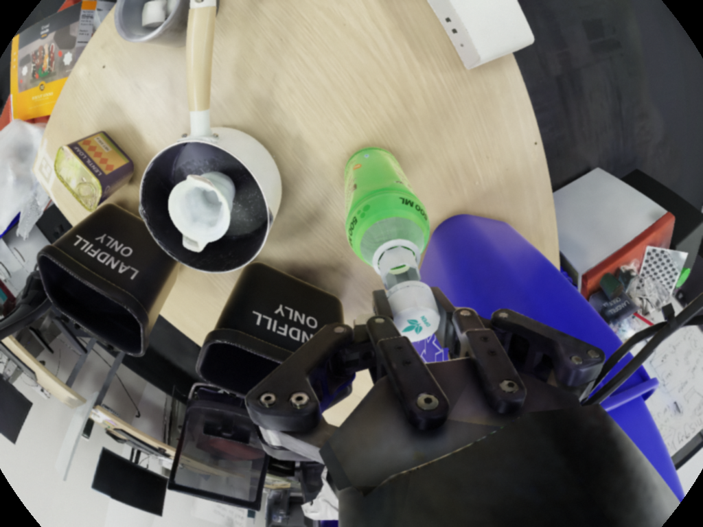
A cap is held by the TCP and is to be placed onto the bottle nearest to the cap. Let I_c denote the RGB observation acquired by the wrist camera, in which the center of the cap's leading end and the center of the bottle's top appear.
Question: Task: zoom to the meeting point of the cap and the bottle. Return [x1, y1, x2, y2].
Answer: [350, 230, 460, 340]
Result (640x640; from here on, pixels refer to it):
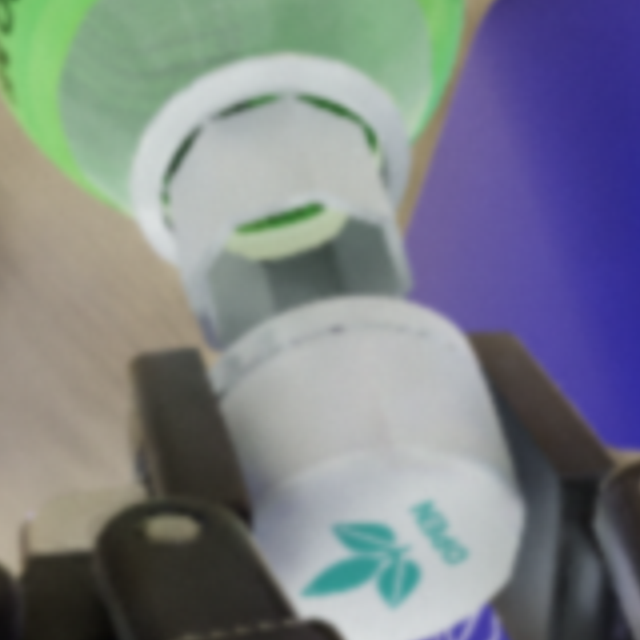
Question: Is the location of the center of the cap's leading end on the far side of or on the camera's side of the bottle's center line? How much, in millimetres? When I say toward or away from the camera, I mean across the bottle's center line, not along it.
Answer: 6.1 mm to the far side
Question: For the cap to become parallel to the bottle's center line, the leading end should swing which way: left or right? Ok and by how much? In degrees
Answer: 0 degrees
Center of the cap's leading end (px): [335, 406]
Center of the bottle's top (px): [300, 286]
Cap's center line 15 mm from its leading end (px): [364, 516]
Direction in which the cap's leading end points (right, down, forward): [-0.03, -0.60, 0.80]
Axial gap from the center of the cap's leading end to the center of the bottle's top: 12.1 mm
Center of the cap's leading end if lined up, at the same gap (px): [320, 365]
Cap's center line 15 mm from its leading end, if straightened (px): [363, 516]
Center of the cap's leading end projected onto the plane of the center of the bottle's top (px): [315, 326]
